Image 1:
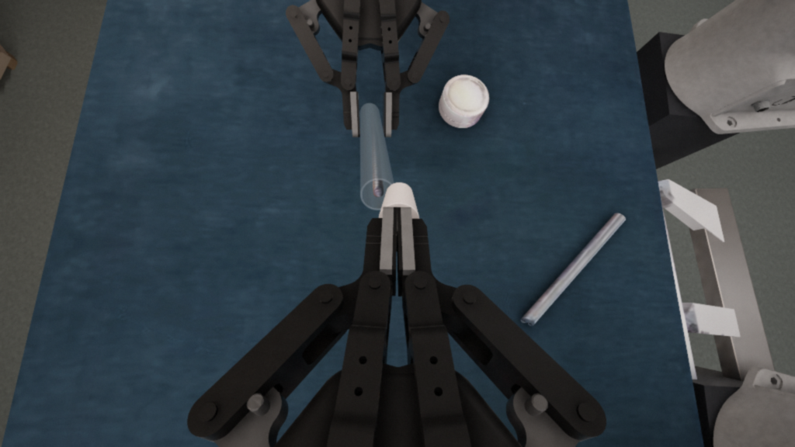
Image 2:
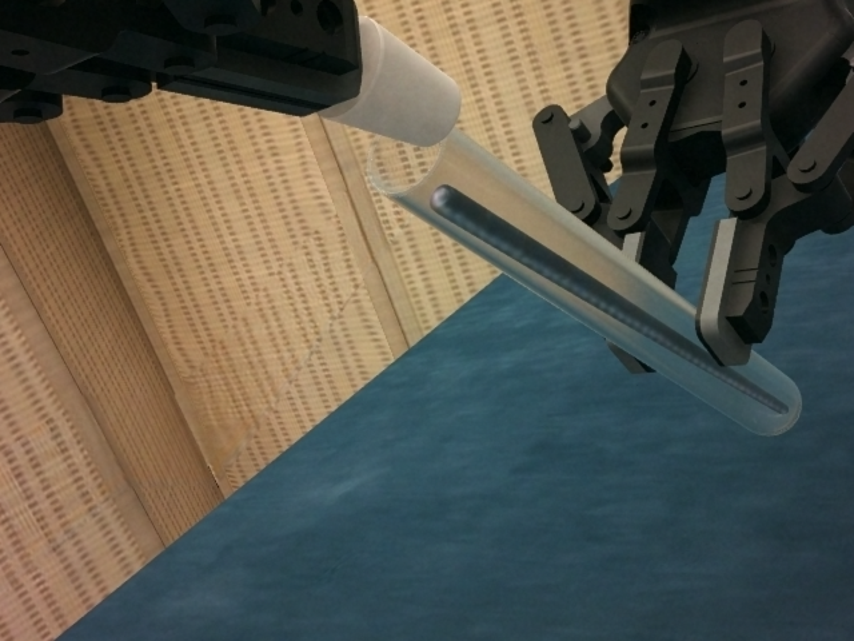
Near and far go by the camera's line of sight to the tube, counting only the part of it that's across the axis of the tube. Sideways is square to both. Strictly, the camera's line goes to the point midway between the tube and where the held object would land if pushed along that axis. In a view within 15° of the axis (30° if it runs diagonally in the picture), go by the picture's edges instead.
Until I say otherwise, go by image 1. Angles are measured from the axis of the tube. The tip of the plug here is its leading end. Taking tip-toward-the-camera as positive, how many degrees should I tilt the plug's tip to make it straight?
-4 degrees

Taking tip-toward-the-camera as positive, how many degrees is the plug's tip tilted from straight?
4 degrees

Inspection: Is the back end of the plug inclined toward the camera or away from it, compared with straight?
The back end is inclined 4° away from the camera.

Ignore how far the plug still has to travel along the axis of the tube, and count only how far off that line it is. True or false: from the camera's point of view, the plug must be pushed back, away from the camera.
True

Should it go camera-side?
No.

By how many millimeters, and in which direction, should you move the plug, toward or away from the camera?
1.5 mm away from the camera

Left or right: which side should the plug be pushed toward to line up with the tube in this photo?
left

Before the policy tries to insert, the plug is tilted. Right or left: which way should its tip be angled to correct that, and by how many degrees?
Left, 7 degrees
